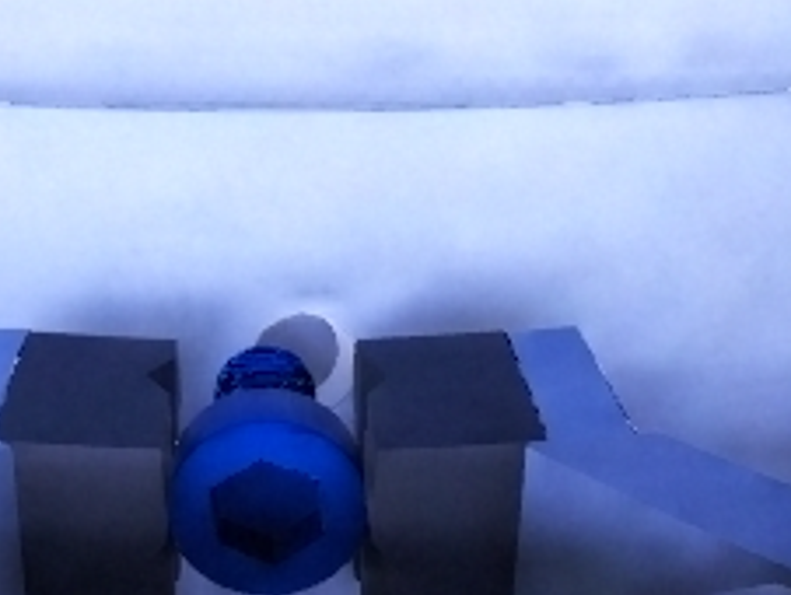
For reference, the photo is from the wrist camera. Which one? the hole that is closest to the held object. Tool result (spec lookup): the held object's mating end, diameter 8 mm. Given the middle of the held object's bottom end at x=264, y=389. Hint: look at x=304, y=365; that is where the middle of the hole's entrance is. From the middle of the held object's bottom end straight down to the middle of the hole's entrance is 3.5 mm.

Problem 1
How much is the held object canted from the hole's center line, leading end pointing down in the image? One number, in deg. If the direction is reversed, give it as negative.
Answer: -9.4

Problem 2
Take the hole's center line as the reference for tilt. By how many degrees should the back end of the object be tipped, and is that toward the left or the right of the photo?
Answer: 3.0°, toward the right.

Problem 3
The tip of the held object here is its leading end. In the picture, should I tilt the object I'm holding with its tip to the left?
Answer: Yes

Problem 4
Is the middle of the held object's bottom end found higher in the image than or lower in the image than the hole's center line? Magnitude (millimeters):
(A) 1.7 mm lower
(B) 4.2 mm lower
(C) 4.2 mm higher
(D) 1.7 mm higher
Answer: A
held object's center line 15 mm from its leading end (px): x=266, y=447
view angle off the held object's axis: 16.6 degrees
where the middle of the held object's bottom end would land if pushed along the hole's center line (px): x=262, y=384
